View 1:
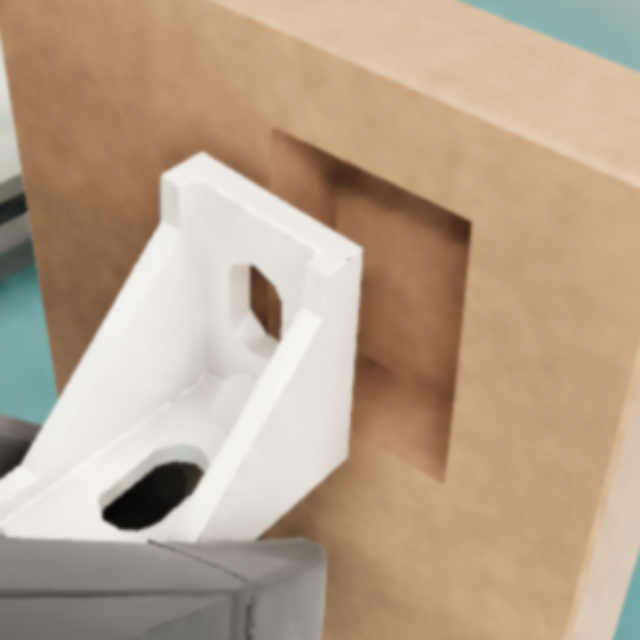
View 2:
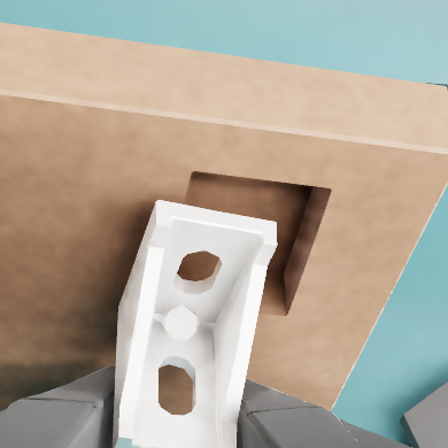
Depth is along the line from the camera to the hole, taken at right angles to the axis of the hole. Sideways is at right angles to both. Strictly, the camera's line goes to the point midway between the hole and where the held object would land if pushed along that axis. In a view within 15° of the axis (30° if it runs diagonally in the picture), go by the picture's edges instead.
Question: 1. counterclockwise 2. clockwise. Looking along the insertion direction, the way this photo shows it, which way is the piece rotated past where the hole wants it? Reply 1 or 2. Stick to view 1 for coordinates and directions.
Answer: 2
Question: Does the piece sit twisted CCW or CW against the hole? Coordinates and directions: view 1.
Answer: It sits twisted 5° CW.
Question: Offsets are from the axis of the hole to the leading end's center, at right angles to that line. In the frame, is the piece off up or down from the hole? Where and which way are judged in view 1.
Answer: up
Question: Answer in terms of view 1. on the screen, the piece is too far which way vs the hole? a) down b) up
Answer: b
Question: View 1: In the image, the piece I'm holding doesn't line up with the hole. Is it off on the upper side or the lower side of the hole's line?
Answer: upper
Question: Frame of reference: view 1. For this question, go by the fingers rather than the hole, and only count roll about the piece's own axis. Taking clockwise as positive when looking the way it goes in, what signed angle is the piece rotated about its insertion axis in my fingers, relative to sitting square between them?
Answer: 13°
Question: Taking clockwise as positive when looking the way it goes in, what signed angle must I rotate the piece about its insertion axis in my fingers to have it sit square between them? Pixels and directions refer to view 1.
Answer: -13°
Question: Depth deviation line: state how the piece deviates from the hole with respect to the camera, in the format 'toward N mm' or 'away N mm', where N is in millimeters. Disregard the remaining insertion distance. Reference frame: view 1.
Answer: away 6.2 mm
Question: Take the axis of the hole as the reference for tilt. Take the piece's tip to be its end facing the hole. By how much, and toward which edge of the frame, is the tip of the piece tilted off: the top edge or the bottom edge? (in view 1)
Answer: 2° toward the top edge
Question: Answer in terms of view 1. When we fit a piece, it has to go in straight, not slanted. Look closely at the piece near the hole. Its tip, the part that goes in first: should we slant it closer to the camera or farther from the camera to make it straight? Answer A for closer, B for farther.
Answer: B
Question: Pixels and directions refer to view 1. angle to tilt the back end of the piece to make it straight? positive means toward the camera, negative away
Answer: +3°
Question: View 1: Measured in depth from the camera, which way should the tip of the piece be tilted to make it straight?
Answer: Away from the camera
